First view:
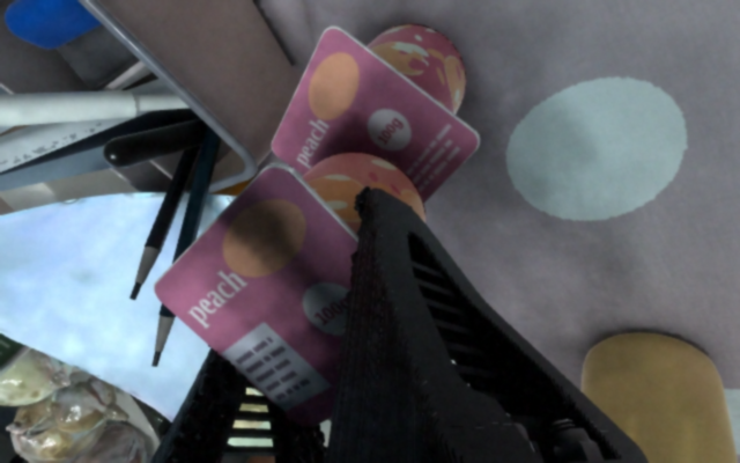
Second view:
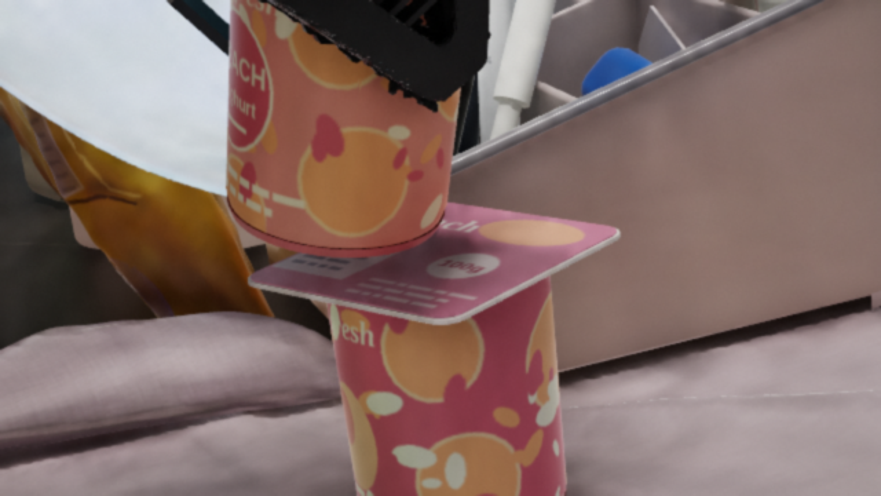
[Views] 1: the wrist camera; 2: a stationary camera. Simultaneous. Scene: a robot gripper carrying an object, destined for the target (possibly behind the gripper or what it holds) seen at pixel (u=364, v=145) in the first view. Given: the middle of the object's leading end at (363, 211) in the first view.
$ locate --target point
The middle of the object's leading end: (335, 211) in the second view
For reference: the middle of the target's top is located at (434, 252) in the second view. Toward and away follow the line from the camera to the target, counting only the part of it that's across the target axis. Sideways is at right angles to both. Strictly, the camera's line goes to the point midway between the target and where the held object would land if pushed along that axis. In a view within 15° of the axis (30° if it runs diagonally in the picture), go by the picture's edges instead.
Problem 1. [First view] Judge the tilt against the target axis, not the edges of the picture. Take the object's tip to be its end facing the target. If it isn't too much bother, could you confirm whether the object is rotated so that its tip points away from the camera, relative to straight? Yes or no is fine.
Yes
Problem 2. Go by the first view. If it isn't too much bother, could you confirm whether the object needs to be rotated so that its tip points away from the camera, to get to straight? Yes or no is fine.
No
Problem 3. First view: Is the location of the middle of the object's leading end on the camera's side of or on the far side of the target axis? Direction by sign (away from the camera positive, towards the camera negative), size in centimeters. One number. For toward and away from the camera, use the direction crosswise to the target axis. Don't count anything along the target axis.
1.60
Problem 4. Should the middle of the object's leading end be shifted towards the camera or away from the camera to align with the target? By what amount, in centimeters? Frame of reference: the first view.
towards, 1.60 cm
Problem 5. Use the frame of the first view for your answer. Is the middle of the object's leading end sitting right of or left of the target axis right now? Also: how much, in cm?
right, 1.31 cm
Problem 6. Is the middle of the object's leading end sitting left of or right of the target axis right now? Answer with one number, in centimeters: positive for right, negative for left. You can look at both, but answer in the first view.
1.31
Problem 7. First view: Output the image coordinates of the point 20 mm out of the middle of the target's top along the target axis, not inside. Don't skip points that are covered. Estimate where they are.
(342, 175)
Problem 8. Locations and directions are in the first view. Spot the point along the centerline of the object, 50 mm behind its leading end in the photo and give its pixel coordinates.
(312, 288)
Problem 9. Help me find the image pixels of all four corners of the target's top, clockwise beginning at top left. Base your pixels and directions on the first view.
(328, 18), (487, 141), (389, 238), (266, 149)
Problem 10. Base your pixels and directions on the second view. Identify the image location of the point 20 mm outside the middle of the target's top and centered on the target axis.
(424, 167)
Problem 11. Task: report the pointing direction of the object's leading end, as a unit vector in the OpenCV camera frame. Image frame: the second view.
[-0.09, 0.90, 0.43]
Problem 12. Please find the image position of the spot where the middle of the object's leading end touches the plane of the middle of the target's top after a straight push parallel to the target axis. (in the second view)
(342, 263)
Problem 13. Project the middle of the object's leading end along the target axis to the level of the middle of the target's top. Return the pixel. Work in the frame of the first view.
(374, 192)
